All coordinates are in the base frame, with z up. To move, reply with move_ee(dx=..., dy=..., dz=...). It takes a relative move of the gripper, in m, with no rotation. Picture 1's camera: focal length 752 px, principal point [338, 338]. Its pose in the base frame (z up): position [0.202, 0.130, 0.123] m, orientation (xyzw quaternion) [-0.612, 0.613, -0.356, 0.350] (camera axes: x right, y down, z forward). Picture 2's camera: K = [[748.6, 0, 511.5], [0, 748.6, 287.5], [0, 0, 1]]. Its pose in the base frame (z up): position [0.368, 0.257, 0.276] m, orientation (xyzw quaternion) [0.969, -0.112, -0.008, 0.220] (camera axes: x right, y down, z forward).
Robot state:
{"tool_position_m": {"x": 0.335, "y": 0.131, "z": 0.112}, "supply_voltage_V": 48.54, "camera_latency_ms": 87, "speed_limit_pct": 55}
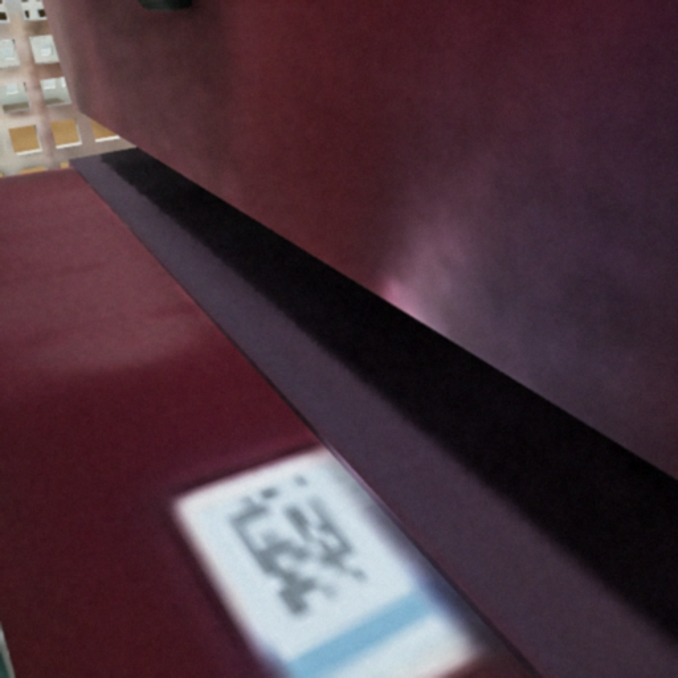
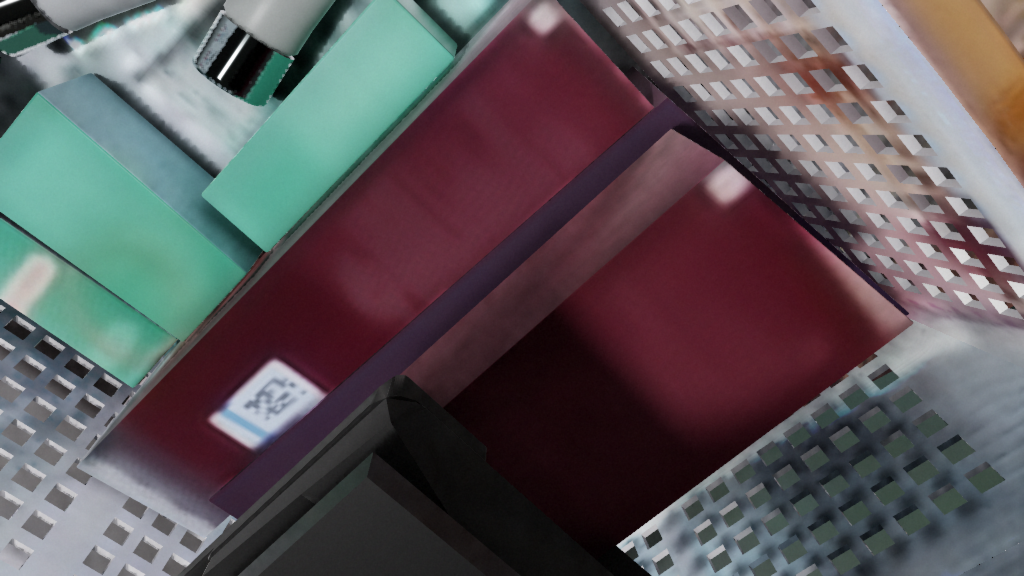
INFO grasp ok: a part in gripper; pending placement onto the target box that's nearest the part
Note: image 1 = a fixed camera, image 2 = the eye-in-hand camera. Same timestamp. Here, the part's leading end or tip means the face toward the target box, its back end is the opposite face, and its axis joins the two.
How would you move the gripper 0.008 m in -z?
move_ee(dx=0.000, dy=0.000, dz=-0.008)
